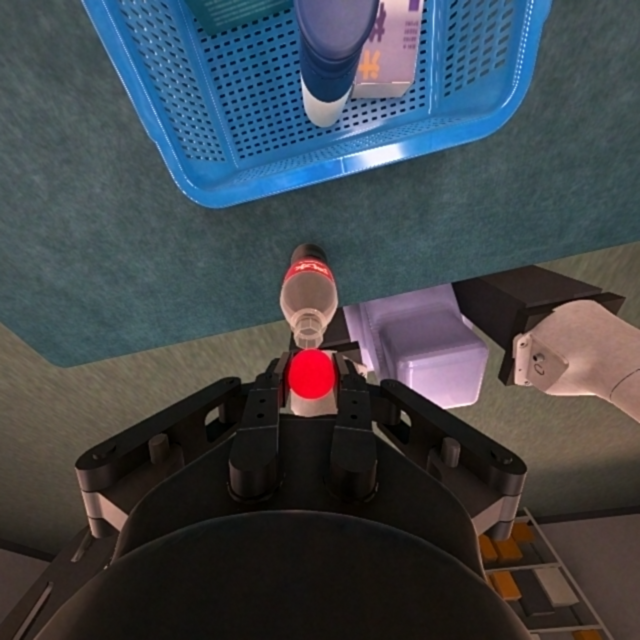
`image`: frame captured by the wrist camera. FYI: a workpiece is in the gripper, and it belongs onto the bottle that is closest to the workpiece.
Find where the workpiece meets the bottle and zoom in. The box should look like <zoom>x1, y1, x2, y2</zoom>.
<zoom>270, 290, 370, 390</zoom>
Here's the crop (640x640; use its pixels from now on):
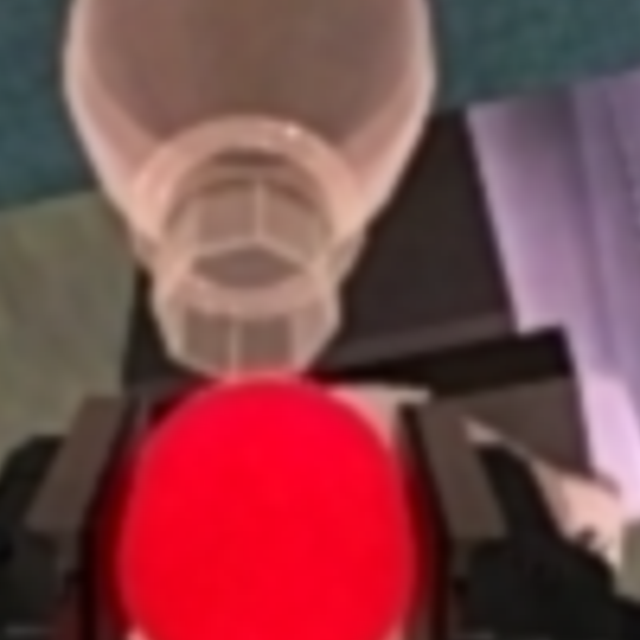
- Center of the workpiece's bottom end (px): (268, 497)
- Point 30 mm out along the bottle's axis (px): (241, 477)
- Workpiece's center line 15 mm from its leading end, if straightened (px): (267, 603)
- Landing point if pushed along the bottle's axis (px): (269, 327)
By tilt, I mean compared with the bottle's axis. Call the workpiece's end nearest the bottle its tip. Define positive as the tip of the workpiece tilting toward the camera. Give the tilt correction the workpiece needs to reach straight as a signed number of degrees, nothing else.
16.9
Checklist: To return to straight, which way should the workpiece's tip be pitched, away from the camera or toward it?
The tip should be pitched 16.9° toward the camera.
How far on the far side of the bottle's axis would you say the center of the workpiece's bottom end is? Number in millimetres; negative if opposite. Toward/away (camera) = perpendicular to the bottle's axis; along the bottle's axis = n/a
2.2
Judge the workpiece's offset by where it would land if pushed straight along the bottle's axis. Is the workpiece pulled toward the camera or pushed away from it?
pushed
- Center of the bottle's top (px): (246, 312)
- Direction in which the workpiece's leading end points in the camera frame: [-0.03, -0.25, 0.97]
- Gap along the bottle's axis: 30.6 mm
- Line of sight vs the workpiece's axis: 27.0 degrees
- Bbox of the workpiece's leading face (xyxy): [134, 372, 400, 615]
